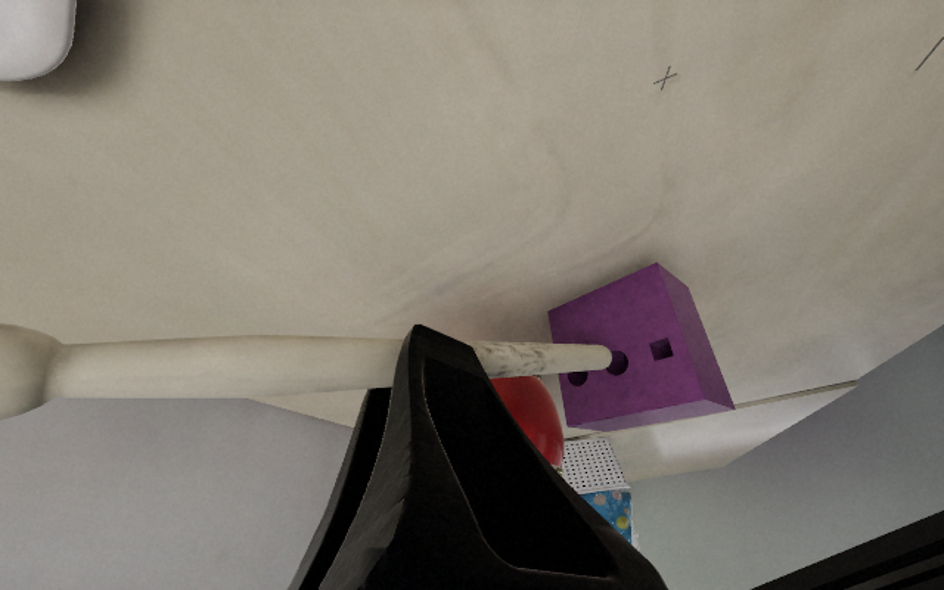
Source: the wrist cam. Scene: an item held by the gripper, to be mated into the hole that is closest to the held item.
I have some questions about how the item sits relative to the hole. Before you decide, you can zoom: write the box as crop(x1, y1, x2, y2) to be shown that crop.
crop(530, 290, 680, 440)
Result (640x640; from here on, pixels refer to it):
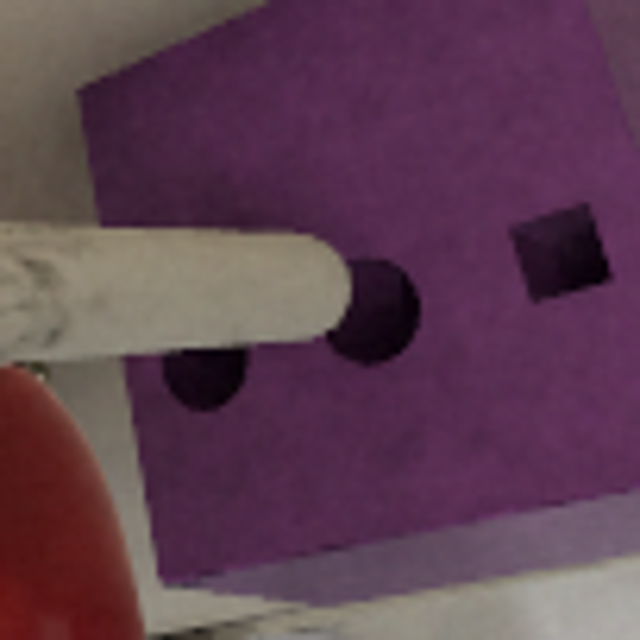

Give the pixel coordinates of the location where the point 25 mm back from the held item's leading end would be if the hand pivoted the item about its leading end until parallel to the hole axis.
[202, 248]

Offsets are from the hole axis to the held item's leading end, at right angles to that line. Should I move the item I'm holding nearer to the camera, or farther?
I should move it farther.

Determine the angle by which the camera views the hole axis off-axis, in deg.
29

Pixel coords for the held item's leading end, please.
[306, 286]

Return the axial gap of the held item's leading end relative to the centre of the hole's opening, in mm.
24.6

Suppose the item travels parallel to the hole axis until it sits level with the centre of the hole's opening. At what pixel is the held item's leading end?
[395, 318]

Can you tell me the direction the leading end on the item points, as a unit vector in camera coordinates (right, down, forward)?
[0.67, 0.11, 0.73]

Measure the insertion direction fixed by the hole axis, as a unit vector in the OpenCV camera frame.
[0.74, 0.29, 0.61]

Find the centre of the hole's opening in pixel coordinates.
[368, 310]

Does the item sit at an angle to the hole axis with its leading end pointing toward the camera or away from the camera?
away

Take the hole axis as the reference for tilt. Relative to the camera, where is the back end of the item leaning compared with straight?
Toward the camera

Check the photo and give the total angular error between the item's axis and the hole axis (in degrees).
13
